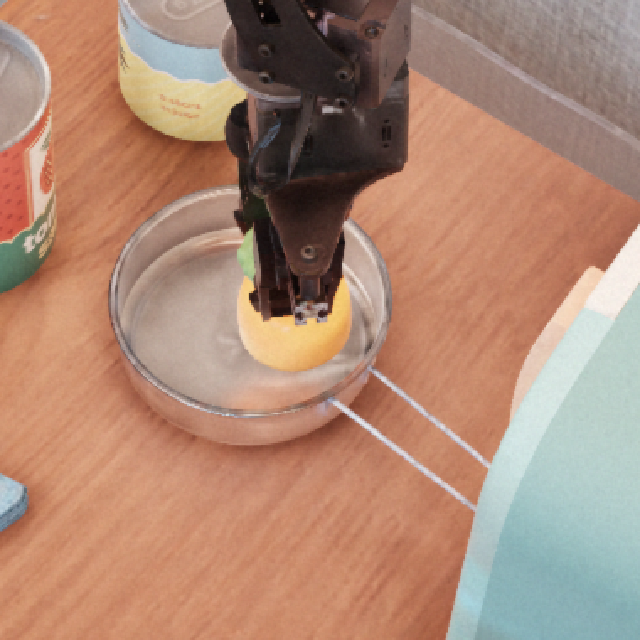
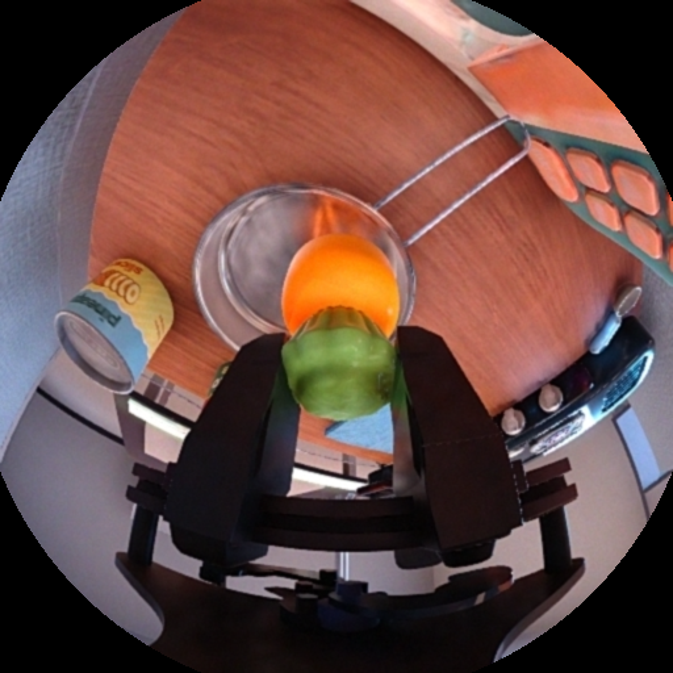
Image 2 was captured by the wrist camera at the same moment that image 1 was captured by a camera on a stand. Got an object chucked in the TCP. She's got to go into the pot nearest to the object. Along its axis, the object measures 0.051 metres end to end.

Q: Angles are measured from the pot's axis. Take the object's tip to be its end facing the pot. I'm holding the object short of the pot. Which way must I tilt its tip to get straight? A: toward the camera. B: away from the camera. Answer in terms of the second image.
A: B
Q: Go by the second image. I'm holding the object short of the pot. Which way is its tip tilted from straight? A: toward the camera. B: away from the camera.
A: A
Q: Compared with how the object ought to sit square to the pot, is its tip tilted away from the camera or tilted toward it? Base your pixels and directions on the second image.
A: Toward it
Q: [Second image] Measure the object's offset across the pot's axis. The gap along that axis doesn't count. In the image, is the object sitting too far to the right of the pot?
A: Yes
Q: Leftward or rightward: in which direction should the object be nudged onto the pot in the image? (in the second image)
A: Leftward
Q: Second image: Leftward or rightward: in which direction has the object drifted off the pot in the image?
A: Rightward
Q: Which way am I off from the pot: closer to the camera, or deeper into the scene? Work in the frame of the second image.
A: Closer to the camera.
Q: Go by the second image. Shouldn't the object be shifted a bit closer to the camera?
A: No
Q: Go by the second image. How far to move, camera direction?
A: 16.4 mm away from the camera.
